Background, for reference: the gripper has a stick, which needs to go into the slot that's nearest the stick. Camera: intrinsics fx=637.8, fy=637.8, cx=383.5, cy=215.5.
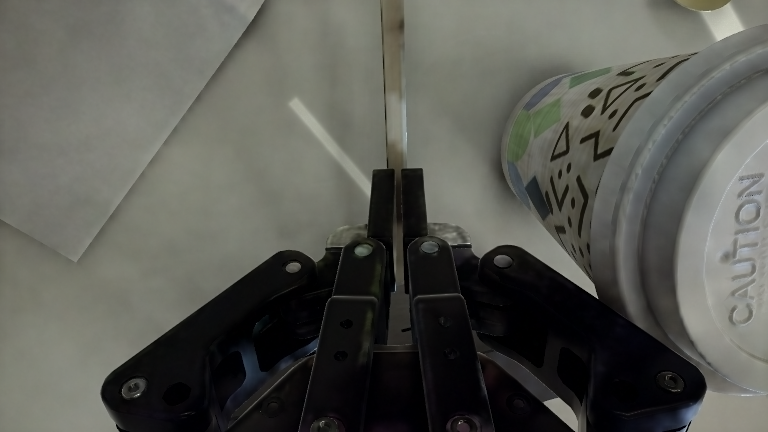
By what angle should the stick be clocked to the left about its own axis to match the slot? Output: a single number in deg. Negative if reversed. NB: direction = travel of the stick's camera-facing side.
9
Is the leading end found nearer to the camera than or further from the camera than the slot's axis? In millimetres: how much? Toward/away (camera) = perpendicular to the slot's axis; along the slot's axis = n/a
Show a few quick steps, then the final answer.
Leading end at (400, 280), slot at (412, 328)
Gap along the axis ≈ 17.9 mm
Pushed straight in, it lands at (409, 326)
Its miss has a component of 2.6 px further from the camera
Scale that way ≈ 1.3 px/mm
Offset = 2.6 / 1.3 = 2.0 mm
Answer: Further, 2.0 mm
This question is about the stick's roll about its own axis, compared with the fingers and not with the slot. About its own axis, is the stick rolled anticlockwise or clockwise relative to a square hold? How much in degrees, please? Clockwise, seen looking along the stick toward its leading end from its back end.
Anticlockwise, 22°
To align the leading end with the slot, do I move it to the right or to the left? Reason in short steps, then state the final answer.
Leading end at (400, 280), slot at (412, 328)
Gap along the axis ≈ 17.9 mm
Pushed straight in, it lands at (409, 326)
Its miss has a component of 2.0 px to the left
Scale that way ≈ 2.8 px/mm
Offset = 2.0 / 2.8 = 0.7 mm
Answer: Right
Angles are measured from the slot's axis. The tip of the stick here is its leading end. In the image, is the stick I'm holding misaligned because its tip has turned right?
No
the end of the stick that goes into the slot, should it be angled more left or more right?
right
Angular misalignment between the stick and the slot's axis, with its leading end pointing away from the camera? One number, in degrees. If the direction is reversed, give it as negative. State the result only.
6
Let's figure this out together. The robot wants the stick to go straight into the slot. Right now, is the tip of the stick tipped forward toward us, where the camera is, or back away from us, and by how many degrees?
Back away from us, 6 degrees.
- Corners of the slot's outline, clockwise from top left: (400, 329), (421, 324), (423, 327), (402, 332)
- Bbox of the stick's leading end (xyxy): [390, 278, 410, 283]
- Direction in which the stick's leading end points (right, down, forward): [0.04, 0.92, 0.39]
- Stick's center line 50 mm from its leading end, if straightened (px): (373, 142)
